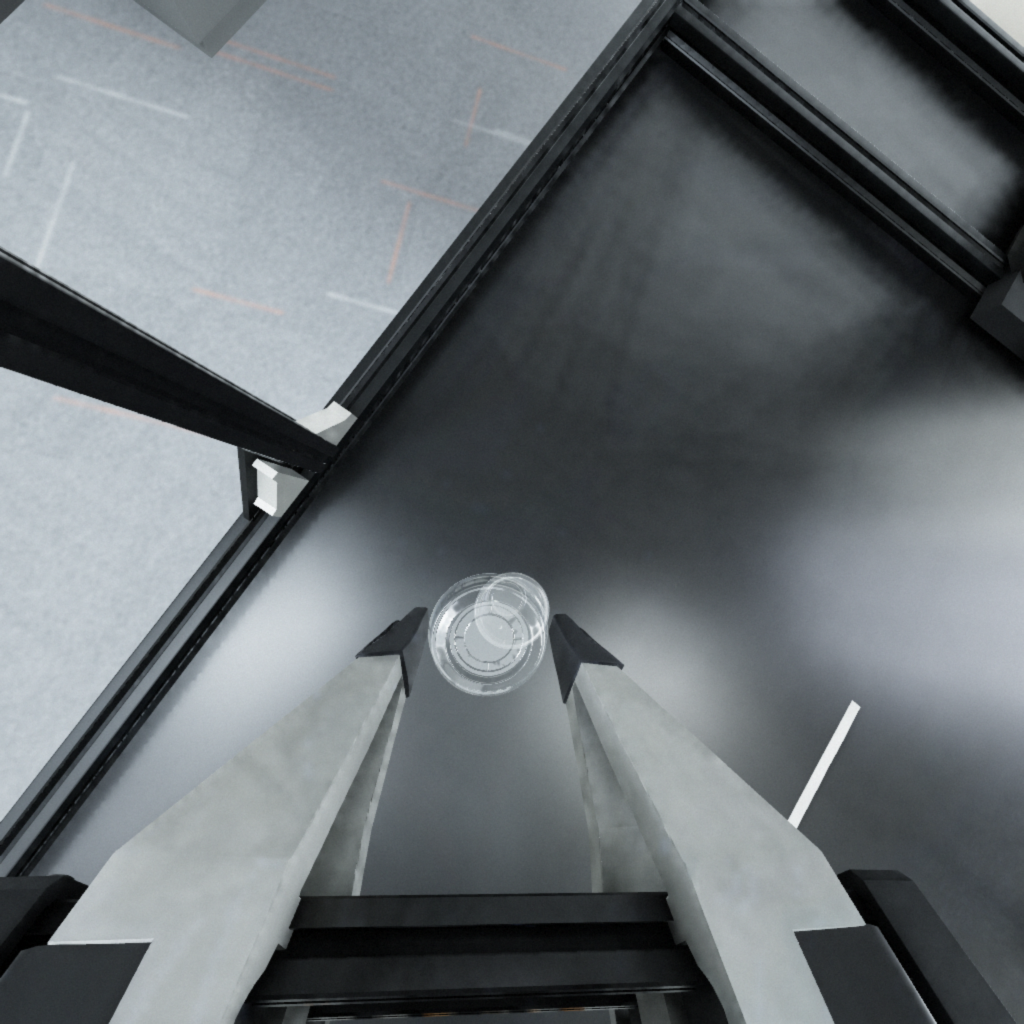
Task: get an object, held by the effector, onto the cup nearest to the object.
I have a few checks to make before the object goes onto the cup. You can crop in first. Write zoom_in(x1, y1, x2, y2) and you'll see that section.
zoom_in(370, 520, 620, 770)
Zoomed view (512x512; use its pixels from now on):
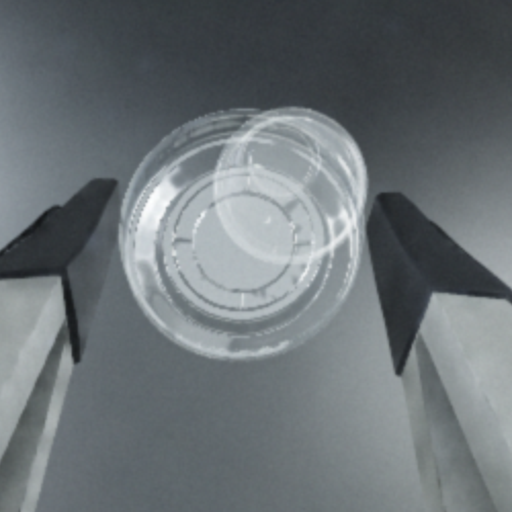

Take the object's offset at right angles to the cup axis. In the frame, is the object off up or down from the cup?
up

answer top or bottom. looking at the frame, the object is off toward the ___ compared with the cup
top

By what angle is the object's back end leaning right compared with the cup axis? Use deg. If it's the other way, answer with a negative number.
-1

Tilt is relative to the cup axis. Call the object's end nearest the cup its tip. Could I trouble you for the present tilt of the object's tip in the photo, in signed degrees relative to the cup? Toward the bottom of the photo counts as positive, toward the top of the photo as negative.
-7°

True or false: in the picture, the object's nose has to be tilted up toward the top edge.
False

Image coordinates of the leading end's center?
(243, 231)

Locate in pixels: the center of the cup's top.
(291, 186)

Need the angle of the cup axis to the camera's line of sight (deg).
15 degrees

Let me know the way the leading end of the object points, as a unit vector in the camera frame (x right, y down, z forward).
[-0.07, -0.07, 0.99]

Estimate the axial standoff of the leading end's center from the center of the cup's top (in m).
0.0585 m

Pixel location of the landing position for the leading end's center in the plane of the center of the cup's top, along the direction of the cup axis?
(237, 164)

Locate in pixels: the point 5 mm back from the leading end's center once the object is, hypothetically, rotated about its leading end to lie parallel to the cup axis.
(244, 240)
